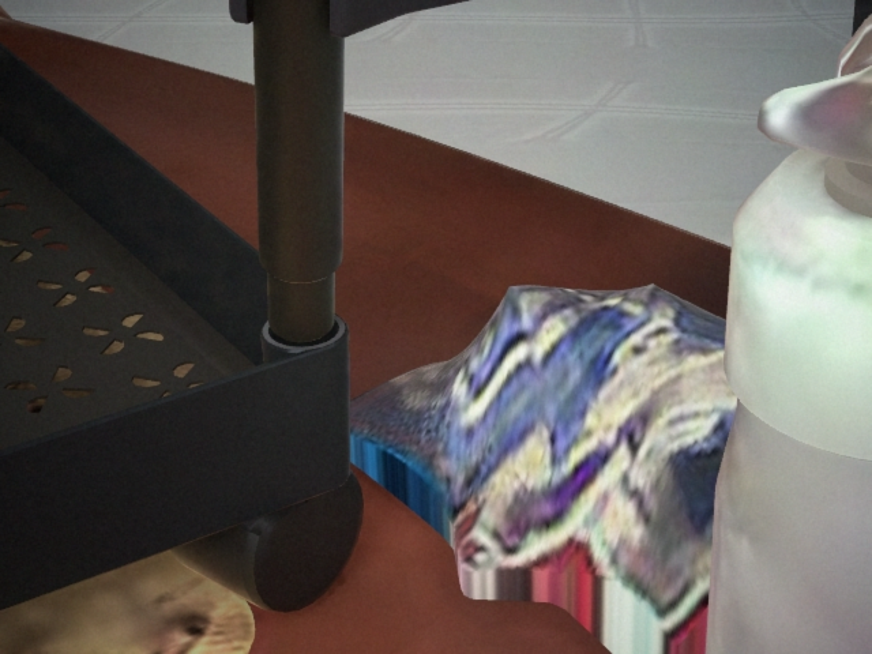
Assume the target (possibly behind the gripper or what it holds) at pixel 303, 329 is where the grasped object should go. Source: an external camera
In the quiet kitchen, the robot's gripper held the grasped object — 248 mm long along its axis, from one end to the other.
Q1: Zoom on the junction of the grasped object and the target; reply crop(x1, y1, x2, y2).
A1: crop(190, 110, 460, 380)
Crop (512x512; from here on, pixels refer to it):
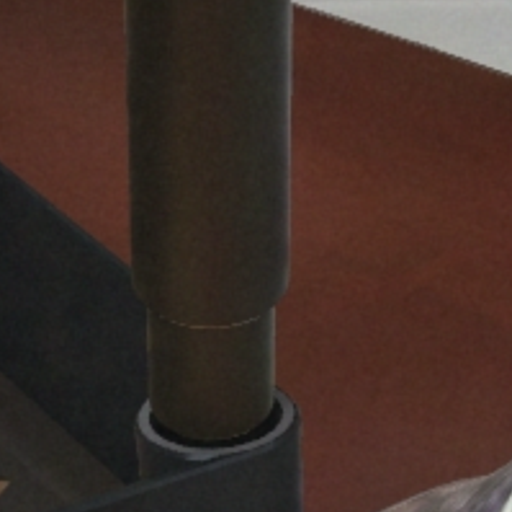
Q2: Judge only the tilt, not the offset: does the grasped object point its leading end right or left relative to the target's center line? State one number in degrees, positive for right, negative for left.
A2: -2
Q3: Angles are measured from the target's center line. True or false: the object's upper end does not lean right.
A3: false
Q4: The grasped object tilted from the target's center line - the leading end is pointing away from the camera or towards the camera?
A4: Away
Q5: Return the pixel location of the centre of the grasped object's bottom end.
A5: (211, 402)
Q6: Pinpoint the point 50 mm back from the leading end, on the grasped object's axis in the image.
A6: (208, 23)
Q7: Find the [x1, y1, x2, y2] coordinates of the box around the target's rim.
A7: [152, 384, 279, 447]
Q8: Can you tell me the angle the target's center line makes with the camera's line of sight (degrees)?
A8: 61°
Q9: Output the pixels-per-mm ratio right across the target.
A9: 9.1
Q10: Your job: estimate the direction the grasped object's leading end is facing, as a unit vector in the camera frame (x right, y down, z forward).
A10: [-0.04, 0.76, 0.65]
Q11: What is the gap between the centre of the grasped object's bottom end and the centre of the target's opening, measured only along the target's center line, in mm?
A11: 1.8 mm
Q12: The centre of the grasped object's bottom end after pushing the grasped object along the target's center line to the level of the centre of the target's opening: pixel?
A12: (212, 416)
